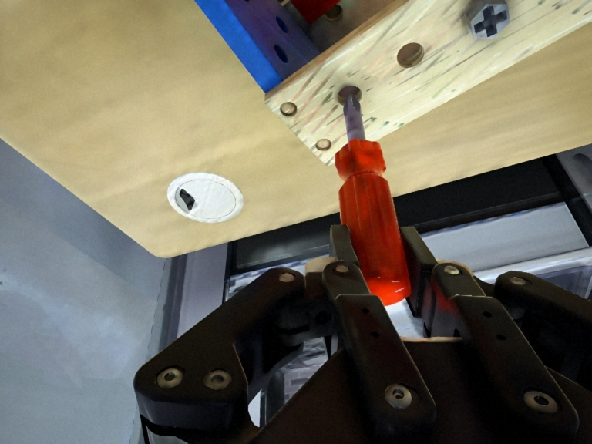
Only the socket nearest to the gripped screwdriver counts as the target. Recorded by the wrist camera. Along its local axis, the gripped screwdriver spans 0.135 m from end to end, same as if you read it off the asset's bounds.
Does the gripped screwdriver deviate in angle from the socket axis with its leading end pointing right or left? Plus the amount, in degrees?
1° right
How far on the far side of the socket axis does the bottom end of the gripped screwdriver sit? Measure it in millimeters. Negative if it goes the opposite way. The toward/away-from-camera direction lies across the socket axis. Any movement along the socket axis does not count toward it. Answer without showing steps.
-3.5
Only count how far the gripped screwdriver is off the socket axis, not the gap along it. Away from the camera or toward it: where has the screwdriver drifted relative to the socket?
Toward it
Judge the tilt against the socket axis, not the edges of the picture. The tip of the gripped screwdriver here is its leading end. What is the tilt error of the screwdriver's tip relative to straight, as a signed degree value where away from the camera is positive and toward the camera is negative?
+3°
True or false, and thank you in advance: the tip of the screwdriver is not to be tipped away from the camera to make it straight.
True
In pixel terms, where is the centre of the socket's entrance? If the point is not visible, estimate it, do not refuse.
(349, 96)
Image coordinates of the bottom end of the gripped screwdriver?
(350, 96)
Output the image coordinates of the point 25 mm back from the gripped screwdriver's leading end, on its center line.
(353, 121)
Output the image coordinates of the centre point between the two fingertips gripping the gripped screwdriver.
(370, 244)
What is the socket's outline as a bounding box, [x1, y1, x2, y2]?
[337, 85, 362, 106]
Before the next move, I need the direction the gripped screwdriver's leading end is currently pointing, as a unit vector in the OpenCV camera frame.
[0.01, -0.76, 0.65]
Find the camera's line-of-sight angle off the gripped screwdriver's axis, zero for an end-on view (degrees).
33
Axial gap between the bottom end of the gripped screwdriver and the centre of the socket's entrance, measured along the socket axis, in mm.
5.1 mm
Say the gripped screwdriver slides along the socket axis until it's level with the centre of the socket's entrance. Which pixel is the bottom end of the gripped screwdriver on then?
(349, 91)
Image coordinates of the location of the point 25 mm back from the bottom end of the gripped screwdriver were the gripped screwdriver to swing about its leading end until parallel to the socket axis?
(354, 123)
